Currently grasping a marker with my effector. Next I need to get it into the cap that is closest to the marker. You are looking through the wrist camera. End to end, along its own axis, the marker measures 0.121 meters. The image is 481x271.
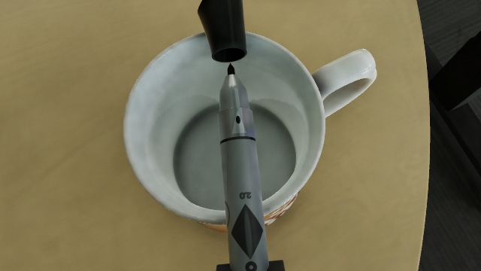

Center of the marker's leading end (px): (230, 62)
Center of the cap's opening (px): (229, 55)
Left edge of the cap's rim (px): (214, 56)
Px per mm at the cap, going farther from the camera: 1.0
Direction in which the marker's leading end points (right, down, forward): [-0.09, -0.95, 0.28]
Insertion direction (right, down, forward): [-0.11, -0.96, 0.26]
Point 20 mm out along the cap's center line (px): (234, 96)
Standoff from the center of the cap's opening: 4.5 mm
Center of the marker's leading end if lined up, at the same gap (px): (230, 64)
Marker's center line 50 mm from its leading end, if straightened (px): (242, 173)
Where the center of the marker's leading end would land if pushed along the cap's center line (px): (229, 53)

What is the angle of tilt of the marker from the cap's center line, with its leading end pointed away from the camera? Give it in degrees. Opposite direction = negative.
1.5

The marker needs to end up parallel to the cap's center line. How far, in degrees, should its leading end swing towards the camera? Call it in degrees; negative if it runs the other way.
1.5

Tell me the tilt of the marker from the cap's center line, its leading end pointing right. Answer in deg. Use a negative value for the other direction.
0.9

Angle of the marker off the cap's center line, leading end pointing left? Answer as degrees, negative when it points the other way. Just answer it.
-0.9
